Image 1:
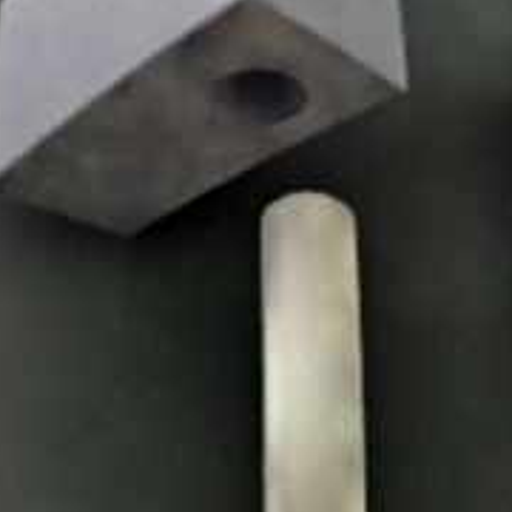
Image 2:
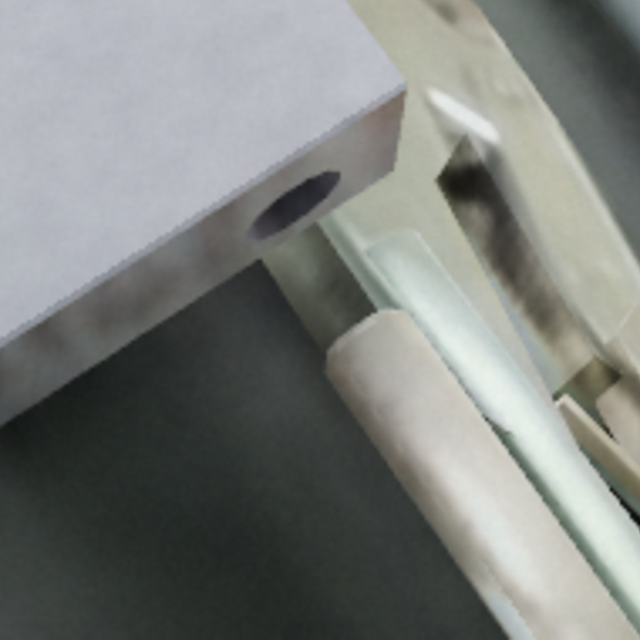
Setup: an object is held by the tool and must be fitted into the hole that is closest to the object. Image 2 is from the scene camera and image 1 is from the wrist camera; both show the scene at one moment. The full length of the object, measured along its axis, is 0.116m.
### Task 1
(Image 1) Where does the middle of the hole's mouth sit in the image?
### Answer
(258, 97)

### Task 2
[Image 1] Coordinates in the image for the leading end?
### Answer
(307, 209)

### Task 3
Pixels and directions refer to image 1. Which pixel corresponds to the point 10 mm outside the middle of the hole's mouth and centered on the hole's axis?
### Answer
(260, 165)

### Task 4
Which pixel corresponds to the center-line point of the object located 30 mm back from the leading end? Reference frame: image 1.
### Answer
(314, 449)

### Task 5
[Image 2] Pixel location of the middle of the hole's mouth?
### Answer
(293, 205)

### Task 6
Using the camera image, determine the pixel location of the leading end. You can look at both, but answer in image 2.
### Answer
(358, 331)

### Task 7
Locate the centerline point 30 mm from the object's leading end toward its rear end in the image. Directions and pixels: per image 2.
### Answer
(538, 586)

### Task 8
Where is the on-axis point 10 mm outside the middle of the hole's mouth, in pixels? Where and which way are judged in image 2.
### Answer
(352, 287)

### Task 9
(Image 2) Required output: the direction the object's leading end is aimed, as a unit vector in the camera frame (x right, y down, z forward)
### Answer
[-0.58, -0.77, 0.28]

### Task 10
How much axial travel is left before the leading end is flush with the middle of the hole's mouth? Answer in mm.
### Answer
12 mm

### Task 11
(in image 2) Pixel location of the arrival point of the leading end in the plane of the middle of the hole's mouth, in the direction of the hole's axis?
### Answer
(288, 233)

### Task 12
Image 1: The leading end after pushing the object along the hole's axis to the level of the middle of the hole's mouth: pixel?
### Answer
(304, 126)

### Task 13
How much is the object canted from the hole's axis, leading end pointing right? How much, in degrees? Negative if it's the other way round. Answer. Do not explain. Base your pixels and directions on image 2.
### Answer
0.1

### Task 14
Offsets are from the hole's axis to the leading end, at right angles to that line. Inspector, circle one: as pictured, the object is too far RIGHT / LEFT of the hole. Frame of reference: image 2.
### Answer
Left

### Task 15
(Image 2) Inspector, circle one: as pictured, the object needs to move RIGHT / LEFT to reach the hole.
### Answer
Right

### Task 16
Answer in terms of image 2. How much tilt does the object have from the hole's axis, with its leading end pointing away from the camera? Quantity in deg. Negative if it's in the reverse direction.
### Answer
-0.3

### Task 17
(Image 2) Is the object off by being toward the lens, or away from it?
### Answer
Away from the lens, 8 mm.
